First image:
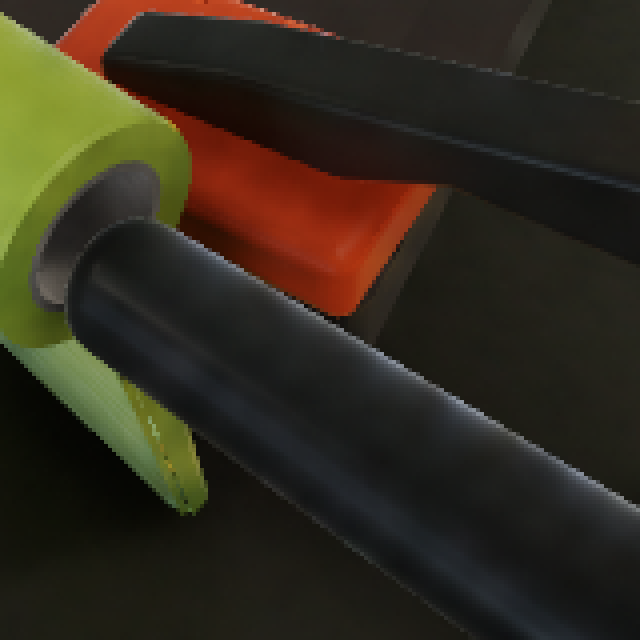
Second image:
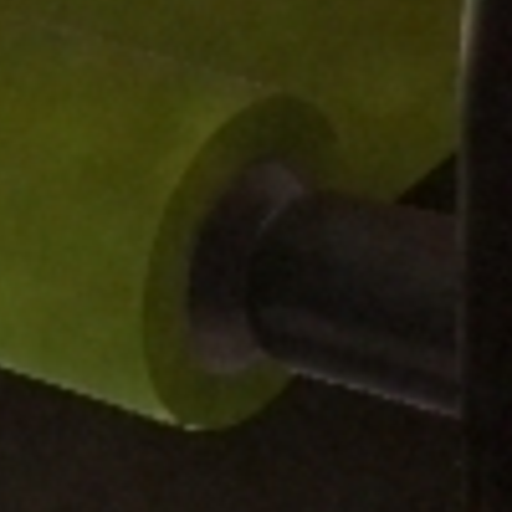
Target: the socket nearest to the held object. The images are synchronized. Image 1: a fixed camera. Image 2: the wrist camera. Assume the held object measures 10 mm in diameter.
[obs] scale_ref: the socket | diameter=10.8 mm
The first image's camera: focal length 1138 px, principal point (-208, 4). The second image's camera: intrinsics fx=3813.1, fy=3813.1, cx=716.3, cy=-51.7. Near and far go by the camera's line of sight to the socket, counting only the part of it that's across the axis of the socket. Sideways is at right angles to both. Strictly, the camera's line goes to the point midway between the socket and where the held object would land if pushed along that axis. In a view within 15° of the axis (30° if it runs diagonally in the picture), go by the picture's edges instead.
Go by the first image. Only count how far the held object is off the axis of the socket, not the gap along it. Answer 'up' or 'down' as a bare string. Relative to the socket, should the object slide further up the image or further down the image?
up
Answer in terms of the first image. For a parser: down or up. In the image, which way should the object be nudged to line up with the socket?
up
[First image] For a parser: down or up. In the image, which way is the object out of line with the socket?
down
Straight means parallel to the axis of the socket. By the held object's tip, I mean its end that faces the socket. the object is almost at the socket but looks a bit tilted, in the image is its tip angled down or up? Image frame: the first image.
its tip is angled down.
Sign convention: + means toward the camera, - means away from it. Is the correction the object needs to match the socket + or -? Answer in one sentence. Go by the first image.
The correction is +.
